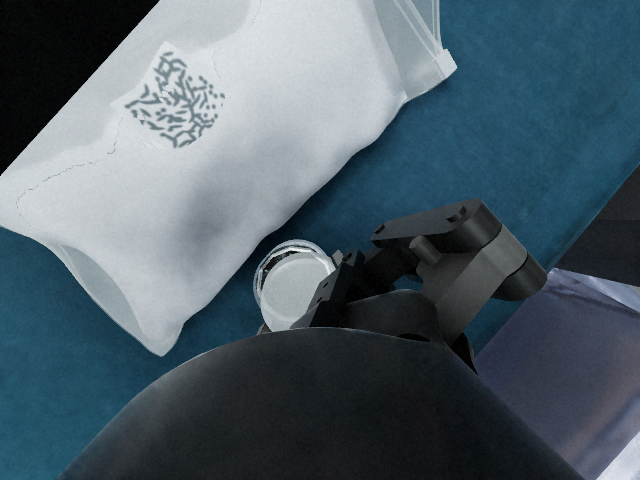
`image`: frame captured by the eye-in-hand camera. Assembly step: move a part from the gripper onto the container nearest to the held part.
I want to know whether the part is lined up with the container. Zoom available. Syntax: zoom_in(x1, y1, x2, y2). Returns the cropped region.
zoom_in(220, 200, 400, 380)
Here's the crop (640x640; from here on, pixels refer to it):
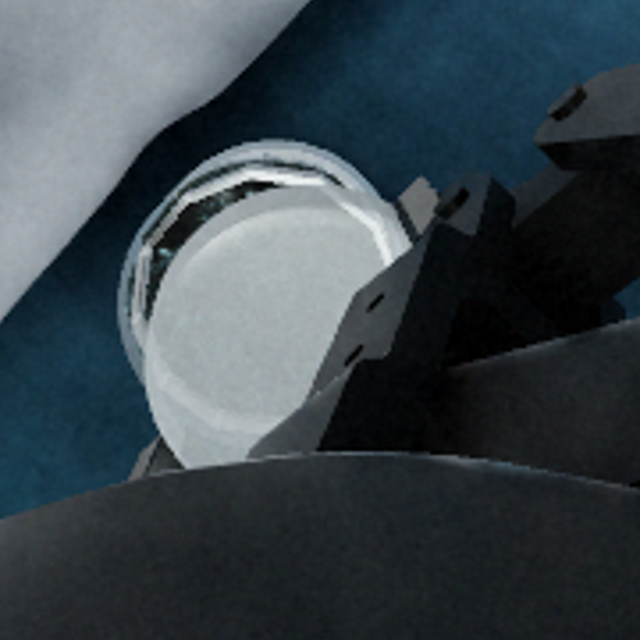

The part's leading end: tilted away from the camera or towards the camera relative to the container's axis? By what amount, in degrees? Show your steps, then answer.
Leading end at (309, 336)
10 mm back along its center line: (314, 360)
If it were straight, that would be at (309, 355)
The difference has a component of 4.6 px away from the camera
At about 6.02 px/mm, that's 4.6 / 6.02 = 0.8 mm
Its rear end leans asin(0.8 / 10) = 5° that way, so its leading end points towards the camera
Answer: 5° towards

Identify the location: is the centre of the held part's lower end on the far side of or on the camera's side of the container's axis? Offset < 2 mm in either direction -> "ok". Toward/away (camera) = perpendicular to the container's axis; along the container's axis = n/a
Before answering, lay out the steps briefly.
Leading end at (309, 336), container at (267, 305)
Gap along the axis ≈ 3.4 mm
Pushed straight on, it lands at (310, 331)
Its miss has a component of 21.3 px away from the camera
Scale that way ≈ 5.58 px/mm
Offset = 21.3 / 5.58 = 3.8 mm
Answer: far side

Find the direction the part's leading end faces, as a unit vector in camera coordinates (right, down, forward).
[-0.12, -0.19, 0.98]

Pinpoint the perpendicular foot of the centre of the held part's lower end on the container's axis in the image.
(266, 310)
